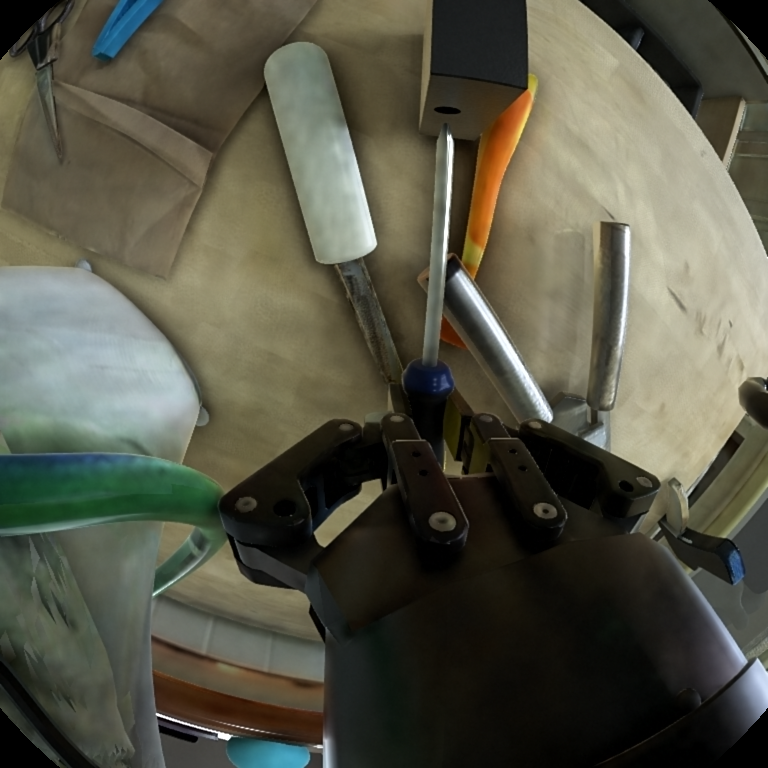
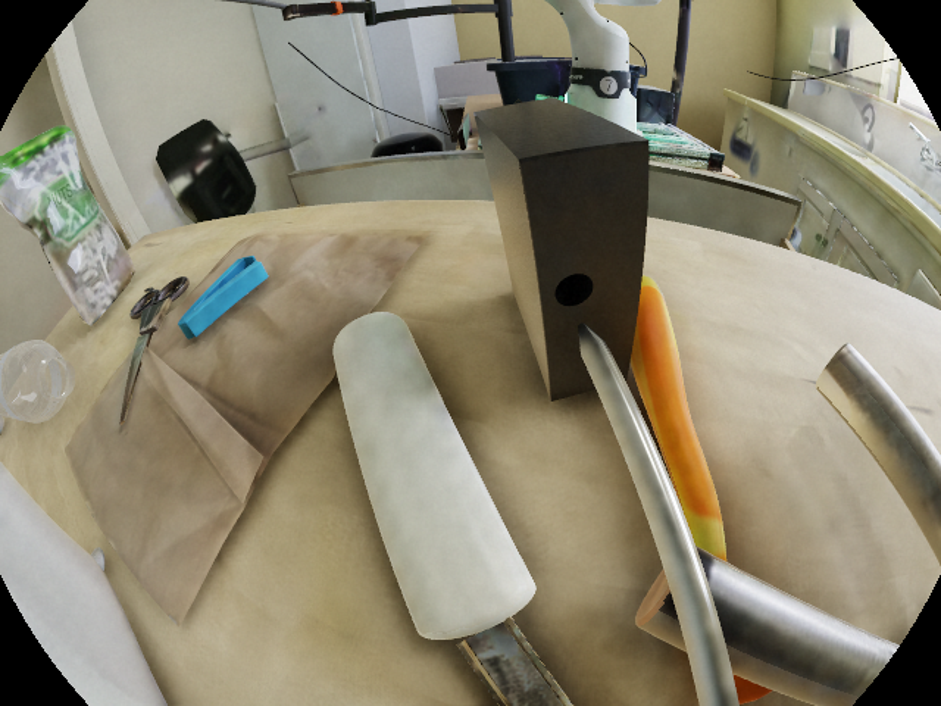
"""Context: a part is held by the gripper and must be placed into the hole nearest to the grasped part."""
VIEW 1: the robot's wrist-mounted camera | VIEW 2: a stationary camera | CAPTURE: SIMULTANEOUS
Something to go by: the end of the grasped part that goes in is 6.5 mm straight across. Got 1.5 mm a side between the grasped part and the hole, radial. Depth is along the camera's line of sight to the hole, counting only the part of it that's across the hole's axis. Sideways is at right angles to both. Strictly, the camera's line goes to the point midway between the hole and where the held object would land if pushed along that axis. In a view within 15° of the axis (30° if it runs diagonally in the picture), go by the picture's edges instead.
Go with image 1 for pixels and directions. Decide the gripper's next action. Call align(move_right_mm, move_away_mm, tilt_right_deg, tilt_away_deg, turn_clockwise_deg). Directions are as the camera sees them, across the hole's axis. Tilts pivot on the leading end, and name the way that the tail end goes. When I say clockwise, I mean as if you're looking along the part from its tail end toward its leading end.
align(0.2, -9.5, -1, -1, 0)
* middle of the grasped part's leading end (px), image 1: (446, 123)
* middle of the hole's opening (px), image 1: (447, 110)
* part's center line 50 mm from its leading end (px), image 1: (440, 247)
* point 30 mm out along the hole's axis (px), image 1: (442, 188)
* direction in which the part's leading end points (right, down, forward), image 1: [0.03, -0.88, -0.47]
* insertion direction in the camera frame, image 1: [0.05, -0.88, -0.47]
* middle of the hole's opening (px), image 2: (574, 290)
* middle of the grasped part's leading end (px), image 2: (581, 325)
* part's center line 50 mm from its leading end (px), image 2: (669, 524)
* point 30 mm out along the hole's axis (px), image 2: (627, 395)
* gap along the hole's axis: 2.5 mm
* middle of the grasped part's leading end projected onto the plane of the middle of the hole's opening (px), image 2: (578, 319)
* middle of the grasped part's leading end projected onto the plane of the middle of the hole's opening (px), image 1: (446, 117)

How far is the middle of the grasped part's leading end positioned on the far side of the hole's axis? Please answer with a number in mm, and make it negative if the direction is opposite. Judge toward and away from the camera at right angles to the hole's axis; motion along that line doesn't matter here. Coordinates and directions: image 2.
9.2

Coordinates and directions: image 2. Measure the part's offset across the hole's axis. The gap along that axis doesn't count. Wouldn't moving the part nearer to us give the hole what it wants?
Yes

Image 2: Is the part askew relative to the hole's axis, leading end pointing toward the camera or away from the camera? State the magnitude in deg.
toward, 0.9°
